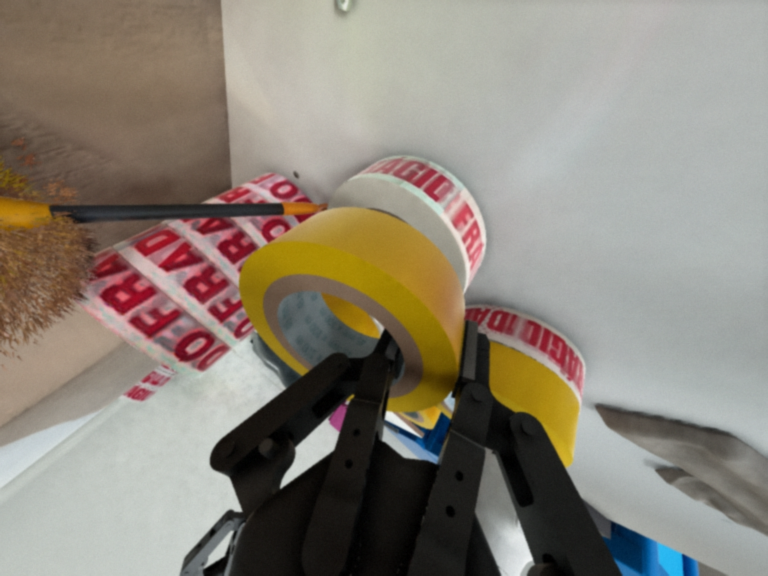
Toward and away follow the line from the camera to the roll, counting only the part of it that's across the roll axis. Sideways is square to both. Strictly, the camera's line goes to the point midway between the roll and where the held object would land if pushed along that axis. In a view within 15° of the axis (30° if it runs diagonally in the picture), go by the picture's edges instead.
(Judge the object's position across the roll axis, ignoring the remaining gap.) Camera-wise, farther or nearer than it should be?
Nearer
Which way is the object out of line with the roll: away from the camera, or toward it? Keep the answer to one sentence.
It is out of line toward the camera.
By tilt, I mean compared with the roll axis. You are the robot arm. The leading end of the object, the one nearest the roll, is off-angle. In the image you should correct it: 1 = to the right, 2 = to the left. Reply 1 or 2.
1
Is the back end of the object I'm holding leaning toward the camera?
Yes.
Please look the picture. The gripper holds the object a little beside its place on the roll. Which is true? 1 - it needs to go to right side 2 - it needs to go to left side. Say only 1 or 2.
2
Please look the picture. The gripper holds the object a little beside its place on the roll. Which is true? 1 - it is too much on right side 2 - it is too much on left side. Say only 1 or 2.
1
